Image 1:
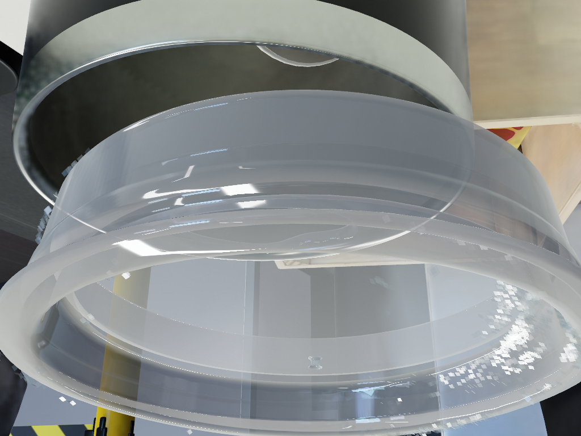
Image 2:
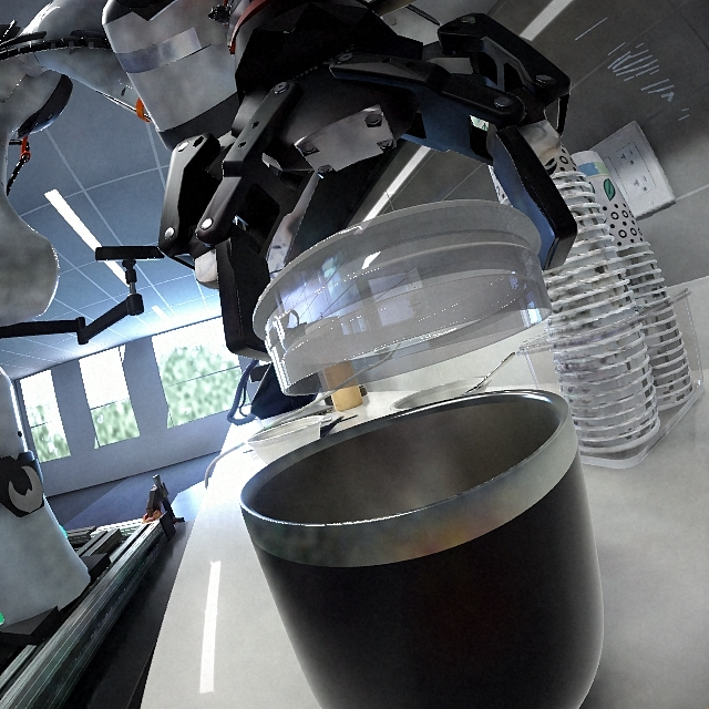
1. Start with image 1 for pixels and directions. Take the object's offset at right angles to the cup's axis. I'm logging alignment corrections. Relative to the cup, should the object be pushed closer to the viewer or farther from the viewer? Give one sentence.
It should be pushed farther from the viewer.
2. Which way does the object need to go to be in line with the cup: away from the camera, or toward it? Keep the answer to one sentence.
It needs to go away from the camera.
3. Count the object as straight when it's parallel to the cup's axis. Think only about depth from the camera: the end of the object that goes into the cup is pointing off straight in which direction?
Away from the camera
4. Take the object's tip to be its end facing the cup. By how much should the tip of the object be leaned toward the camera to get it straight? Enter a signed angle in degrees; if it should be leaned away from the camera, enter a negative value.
8°
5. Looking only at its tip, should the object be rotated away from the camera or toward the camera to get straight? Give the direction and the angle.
Toward the camera, 8°
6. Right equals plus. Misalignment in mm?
9 mm
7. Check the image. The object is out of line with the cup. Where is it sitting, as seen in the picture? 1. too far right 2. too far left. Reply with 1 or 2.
1
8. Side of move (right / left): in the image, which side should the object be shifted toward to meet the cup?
Left
